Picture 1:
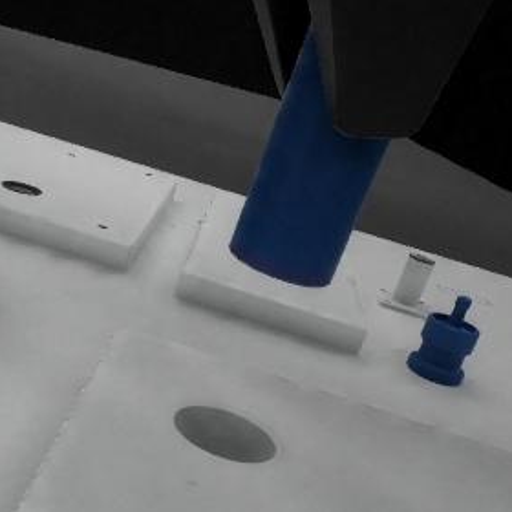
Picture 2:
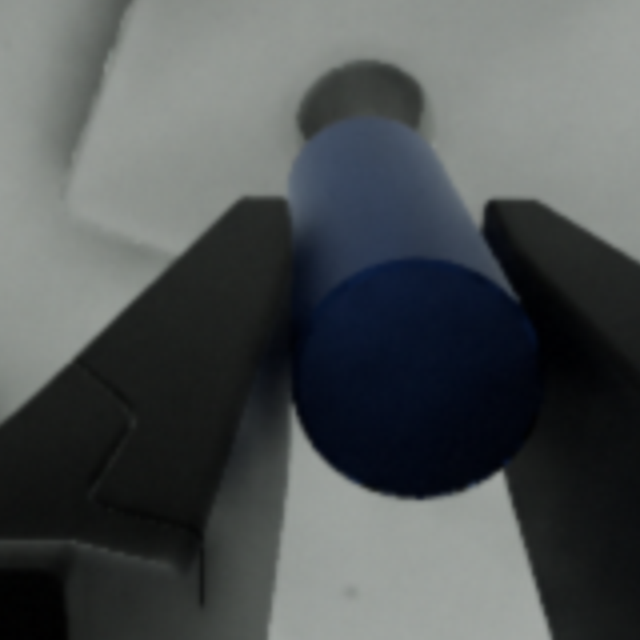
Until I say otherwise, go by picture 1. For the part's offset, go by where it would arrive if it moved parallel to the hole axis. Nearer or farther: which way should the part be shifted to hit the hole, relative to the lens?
Nearer
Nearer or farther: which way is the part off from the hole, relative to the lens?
Farther
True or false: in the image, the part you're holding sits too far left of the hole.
True
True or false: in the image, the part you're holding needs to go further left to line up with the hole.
False
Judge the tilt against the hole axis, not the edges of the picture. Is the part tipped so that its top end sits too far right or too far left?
right
